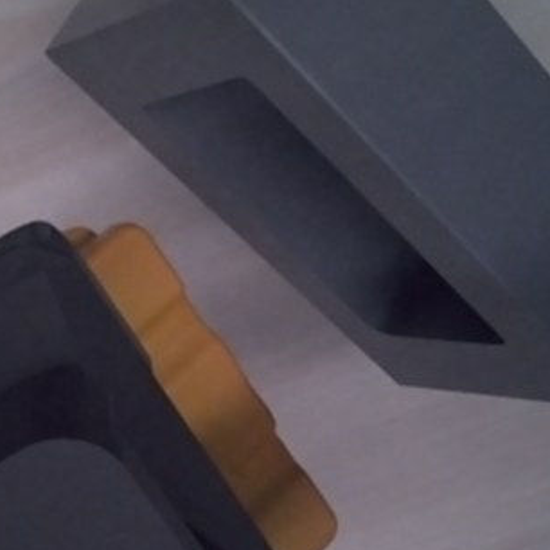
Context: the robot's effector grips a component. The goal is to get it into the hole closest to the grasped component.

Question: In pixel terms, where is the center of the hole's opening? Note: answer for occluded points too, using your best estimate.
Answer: (323, 224)
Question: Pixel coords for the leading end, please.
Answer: (209, 371)
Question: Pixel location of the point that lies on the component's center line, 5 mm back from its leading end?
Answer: (190, 389)
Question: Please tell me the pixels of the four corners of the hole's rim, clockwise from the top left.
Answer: (136, 104), (245, 75), (510, 346), (381, 338)
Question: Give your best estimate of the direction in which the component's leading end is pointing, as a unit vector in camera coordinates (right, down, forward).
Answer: [0.73, -0.62, 0.29]
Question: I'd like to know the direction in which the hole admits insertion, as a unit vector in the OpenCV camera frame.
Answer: [0.53, -0.81, 0.25]
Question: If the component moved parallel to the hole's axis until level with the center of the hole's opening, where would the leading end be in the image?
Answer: (304, 213)
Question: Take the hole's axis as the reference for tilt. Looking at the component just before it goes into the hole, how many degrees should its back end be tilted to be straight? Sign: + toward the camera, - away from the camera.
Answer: -6°
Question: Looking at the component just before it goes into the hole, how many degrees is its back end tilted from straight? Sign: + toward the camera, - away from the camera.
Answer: +6°
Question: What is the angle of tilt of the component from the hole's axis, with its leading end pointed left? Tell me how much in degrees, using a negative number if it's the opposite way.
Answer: -15
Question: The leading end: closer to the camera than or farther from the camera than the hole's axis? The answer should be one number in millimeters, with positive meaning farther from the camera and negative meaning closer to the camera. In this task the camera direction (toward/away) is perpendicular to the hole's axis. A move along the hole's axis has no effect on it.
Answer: -0.5
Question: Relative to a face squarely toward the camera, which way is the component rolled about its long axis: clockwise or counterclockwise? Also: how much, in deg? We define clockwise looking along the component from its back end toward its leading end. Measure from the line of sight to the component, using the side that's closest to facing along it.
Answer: Clockwise, 25°
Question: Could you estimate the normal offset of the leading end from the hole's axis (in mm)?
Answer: 4.2 mm
